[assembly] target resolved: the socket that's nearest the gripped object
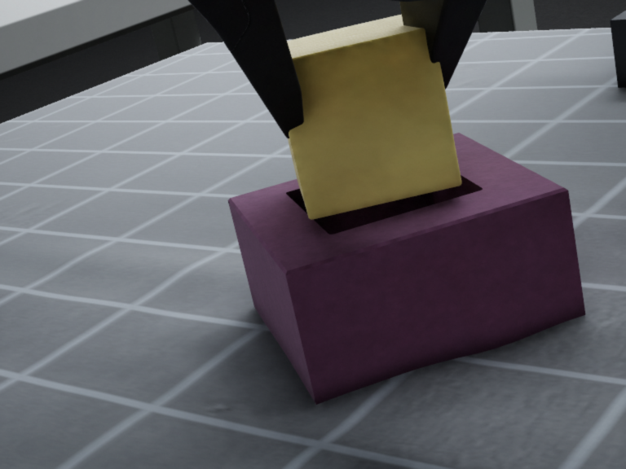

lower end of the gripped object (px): (375, 184)
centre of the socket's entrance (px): (379, 191)
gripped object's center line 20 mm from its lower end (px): (357, 99)
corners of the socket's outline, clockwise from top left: (285, 192), (424, 152), (484, 189), (327, 235)
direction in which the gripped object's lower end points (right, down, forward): [0.21, 0.93, 0.29]
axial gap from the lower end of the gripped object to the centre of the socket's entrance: 2 mm
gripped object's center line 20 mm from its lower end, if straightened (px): (358, 100)
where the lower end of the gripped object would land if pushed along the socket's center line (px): (376, 192)
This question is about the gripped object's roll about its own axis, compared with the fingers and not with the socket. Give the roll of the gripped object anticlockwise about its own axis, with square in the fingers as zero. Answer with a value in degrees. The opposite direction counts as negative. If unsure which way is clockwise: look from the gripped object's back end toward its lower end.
-9
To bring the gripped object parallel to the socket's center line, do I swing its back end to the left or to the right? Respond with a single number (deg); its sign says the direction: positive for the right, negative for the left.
0
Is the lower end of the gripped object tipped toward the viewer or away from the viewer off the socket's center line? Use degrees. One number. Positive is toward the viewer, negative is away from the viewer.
3
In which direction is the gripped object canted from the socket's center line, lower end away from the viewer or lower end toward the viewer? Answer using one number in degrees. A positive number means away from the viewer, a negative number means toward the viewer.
-3
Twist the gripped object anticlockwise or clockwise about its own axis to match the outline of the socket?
anticlockwise
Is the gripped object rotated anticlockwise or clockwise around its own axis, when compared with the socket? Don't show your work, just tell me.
clockwise
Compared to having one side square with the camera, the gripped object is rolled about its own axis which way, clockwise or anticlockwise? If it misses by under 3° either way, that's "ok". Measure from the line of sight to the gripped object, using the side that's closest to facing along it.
anticlockwise
